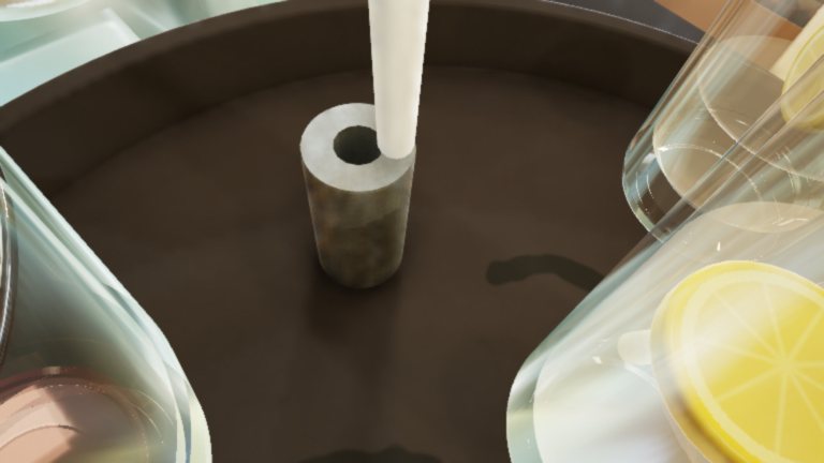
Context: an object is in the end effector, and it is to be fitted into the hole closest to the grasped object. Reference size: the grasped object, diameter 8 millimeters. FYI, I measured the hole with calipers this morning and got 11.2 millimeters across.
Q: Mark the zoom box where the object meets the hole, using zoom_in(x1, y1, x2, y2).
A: zoom_in(270, 0, 490, 220)
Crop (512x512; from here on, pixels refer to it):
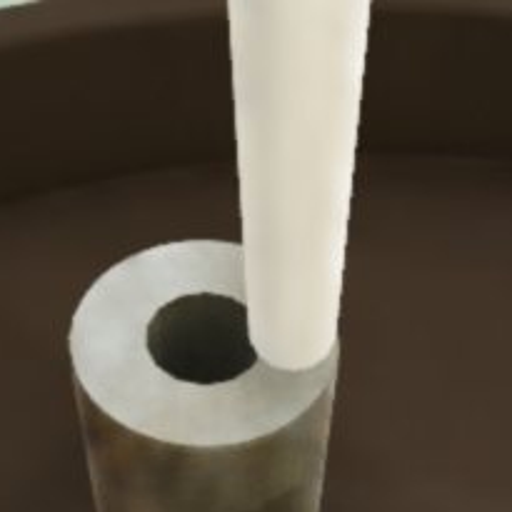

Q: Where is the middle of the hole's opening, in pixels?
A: (205, 337)

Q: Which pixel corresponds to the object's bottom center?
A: (292, 330)

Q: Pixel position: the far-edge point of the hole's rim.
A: (207, 292)

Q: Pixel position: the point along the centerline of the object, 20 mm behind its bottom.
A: (294, 213)

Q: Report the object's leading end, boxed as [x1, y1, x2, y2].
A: [249, 291, 335, 369]

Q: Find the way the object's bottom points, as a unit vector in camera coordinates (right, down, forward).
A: [-0.04, 0.26, 0.96]

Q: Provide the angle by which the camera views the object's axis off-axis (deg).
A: 25 deg

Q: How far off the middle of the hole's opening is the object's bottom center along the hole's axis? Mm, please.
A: 3.2 mm

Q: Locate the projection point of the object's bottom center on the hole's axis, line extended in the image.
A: (204, 314)

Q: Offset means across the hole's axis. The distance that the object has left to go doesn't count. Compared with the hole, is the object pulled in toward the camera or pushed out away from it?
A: Pulled in

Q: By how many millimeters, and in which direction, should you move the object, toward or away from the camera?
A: 1.5 mm away from the camera

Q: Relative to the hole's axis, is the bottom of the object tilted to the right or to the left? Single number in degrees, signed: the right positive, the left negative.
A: +2

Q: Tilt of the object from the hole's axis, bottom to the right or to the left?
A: right

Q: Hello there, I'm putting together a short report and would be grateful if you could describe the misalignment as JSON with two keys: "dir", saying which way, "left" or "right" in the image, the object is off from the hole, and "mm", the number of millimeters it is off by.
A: {"dir": "right", "mm": 8.0}

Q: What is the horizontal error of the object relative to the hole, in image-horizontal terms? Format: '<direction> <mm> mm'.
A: right 8.0 mm

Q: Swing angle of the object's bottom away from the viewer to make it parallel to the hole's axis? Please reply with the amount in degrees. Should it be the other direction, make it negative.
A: -15
